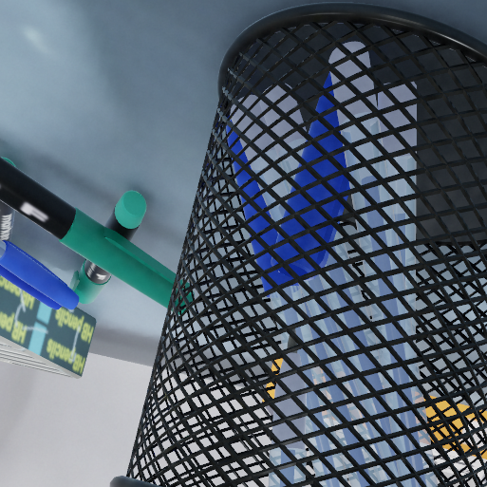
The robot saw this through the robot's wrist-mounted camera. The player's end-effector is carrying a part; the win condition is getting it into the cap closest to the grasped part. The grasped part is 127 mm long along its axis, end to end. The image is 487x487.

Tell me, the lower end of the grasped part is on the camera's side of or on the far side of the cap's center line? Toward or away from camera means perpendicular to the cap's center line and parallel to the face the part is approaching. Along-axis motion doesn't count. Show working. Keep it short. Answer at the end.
Leading end at [293, 324], cap at [292, 270]
Gap along the axis ≈ 10.8 mm
Pushed straight in, it lands at [308, 270]
Its miss has a component of 5.9 px towards the camera
Scale that way ≈ 1.77 px/mm
Offset = 5.9 / 1.77 = 3.3 mm
Final answer: camera's side

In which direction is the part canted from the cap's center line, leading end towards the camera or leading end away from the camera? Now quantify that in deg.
away, 2°

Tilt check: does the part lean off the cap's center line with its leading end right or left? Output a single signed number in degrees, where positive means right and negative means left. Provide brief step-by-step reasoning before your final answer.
Leading end at [293, 324]
20 mm back along its center line: [289, 425]
If it were straight, that would be at [265, 421]
The difference has a component of 24.0 px right
At about 4.93 px/mm, that's 24.0 / 4.93 = 4.9 mm
Its rear end leans asin(4.9 / 20) = 14° that way, so its leading end points left
Final answer: -14

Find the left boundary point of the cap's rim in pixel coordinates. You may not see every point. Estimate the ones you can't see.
[274, 264]

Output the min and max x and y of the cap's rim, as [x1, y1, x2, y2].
[274, 262, 309, 279]

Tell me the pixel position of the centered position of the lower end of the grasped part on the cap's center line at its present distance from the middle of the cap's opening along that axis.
[277, 323]
